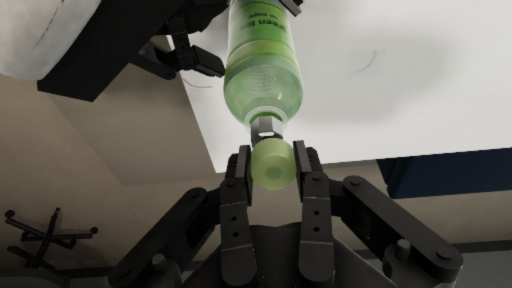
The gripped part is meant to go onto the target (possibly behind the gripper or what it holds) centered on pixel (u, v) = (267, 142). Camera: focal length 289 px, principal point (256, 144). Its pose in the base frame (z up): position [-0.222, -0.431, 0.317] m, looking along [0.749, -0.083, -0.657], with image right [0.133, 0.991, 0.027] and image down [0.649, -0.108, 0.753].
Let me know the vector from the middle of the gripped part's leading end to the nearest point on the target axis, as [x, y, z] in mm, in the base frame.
[0.4, -3.0, 0.0]

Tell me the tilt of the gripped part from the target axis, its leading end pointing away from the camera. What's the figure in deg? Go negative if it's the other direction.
17

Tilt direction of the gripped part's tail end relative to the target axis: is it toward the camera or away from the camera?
Toward

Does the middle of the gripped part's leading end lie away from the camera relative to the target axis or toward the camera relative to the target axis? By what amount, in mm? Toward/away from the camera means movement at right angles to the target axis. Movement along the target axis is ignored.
1 mm toward

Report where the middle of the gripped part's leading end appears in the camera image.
(272, 156)

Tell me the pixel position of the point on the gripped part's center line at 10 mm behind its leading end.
(273, 165)

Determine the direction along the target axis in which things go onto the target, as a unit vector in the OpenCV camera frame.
[-0.03, -0.75, 0.66]

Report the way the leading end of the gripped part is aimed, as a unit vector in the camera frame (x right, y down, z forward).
[0.01, -0.53, 0.85]

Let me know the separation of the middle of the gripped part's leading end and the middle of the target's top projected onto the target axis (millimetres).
14

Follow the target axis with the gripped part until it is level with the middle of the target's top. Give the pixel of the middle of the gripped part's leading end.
(271, 141)
